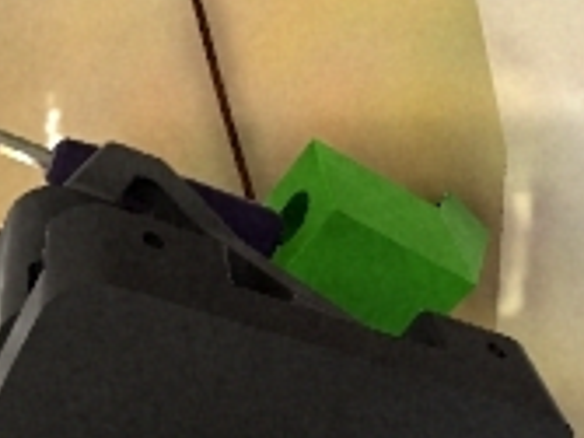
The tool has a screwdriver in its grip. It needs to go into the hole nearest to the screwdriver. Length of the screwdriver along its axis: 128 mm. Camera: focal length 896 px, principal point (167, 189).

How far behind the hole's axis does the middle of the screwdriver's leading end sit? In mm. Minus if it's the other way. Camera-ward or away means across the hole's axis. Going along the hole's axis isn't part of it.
-1.1
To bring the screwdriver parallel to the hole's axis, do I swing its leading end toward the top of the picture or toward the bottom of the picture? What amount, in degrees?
Down, 7 deg
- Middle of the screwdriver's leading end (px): (275, 238)
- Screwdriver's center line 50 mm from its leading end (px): (76, 166)
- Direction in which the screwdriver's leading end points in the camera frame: [0.91, 0.33, 0.27]
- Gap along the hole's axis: 1.6 mm
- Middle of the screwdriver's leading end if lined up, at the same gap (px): (286, 214)
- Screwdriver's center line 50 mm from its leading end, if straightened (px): (87, 140)
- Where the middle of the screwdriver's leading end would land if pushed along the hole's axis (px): (281, 241)
